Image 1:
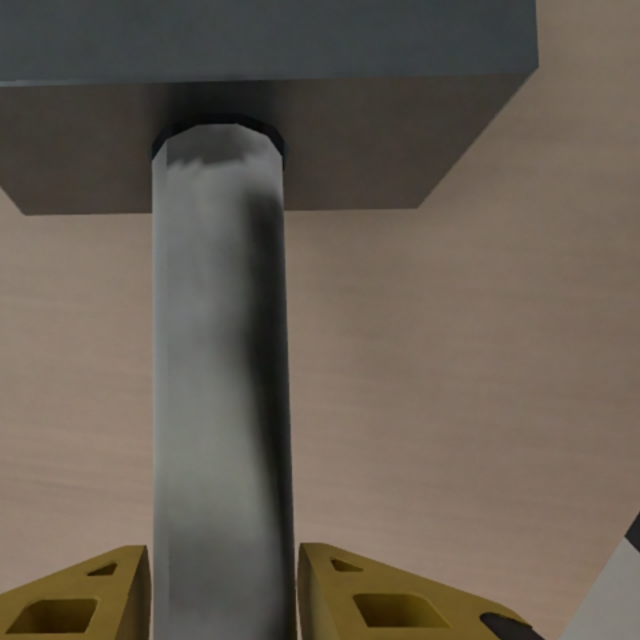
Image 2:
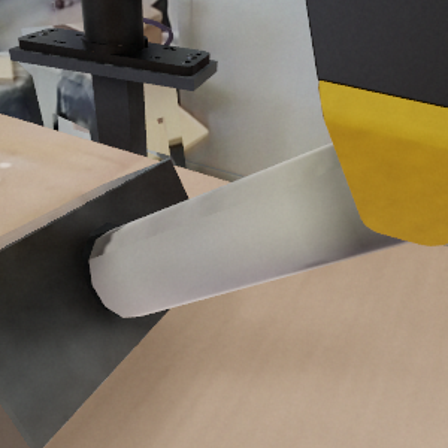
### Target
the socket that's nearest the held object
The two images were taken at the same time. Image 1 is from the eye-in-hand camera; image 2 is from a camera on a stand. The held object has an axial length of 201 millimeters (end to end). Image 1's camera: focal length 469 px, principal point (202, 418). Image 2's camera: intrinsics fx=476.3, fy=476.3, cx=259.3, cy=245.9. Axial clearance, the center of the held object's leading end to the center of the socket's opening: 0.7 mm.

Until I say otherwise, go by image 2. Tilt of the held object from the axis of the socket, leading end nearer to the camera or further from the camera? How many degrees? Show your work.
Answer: If it were straight, the held object would be seen about 48° from end-on
It's seen about 47° from end-on
Its tail end leans 48 - 47 = 1° nearer to the camera, so its leading end points further from the camera
=> further, 1°

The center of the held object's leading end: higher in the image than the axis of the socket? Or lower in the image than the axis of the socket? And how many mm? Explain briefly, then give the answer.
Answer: Leading end at (124, 273), socket at (121, 269)
Gap along the axis ≈ 0.7 mm
Pushed straight in, it lands at (123, 274)
Its miss has a component of 5.3 px toward the bottom of the picture
Scale that way ≈ 3.37 px/mm
Offset = 5.3 / 3.37 = 1.6 mm
=> lower, 1.6 mm

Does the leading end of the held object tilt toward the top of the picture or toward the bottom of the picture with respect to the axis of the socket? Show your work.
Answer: Leading end at (124, 273)
50 mm back along its center line: (269, 226)
If it were straight, that would be at (273, 233)
The difference has a component of 8.4 px toward the top of the picture
At about 4.01 px/mm, that's 8.4 / 4.01 = 2.1 mm
Its tail end leans asin(2.1 / 50) = 2° that way, so its leading end points toward the bottom of the picture
=> down

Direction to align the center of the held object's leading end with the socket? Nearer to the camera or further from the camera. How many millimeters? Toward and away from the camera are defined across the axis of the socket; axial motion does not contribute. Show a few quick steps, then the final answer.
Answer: Image 2: leading end at (124, 273), socket at (121, 269)
Image 1: leading end at (216, 168), socket at (218, 161)
Let g be the gap along the axis, d the offset away from image 2's camera, and s the offset downward in image 2
s ≈ 1.6 mm
In image 2 it looks 0.6 mm out along the axis: 0.74 g + 0.68 d = 0.6
In image 1 it looks -0.2 mm across the axis (right is positive): 0.95 d - 0.31 s = -0.2
Solving: g = 0.5 mm, d = 0.3 mm
=> nearer, 0.3 mm
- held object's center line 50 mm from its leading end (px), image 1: (216, 405)
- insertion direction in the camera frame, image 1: [0.00, -1.00, 0.06]
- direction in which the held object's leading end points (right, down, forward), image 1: [0.00, -0.99, 0.11]
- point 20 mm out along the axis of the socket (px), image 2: (174, 254)
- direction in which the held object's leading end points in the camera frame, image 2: [-0.85, 0.26, 0.46]
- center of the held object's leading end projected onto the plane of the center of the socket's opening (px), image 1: (216, 165)
